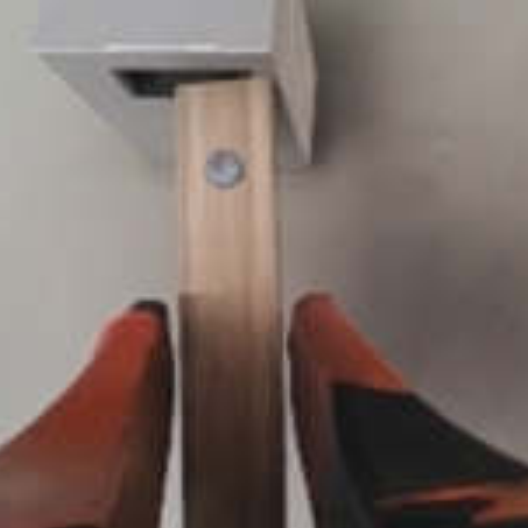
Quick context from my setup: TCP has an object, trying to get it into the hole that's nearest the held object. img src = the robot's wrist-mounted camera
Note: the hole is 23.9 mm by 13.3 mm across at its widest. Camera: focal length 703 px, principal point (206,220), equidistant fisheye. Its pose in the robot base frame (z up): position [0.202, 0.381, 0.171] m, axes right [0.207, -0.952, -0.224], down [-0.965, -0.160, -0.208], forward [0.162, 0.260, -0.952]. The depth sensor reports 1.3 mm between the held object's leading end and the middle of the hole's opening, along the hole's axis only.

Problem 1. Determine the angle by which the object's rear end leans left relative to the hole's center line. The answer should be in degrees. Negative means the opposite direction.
-8
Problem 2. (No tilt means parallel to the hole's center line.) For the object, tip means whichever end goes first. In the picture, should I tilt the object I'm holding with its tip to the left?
No
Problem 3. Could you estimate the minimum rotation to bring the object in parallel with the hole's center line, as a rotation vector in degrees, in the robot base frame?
[0, 0, -8]
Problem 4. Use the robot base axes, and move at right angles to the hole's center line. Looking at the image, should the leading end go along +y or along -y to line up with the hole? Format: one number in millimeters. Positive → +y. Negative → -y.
+8.4
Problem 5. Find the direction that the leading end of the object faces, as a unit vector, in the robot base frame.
[0.97, 0.23, 0.00]
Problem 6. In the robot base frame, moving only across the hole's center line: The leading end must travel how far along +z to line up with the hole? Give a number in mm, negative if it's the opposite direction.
-2.3
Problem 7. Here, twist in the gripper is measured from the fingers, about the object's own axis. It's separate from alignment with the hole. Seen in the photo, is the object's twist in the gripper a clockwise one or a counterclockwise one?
It's a counterclockwise twist.
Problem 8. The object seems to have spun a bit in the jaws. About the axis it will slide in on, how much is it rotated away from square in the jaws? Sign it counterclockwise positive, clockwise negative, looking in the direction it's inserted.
10°
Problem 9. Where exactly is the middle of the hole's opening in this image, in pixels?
(187,84)
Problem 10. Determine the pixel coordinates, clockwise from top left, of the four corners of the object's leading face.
(175,84), (268,75), (272,90), (184,98)
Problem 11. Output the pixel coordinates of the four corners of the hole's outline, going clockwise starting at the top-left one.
(121,71), (239,72), (250,98), (141,95)
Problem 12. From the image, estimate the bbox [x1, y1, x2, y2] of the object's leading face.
[175, 75, 272, 98]
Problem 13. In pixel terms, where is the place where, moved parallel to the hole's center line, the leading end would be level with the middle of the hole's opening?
(225,81)
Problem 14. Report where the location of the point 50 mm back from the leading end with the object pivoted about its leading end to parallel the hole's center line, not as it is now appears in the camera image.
(194,344)
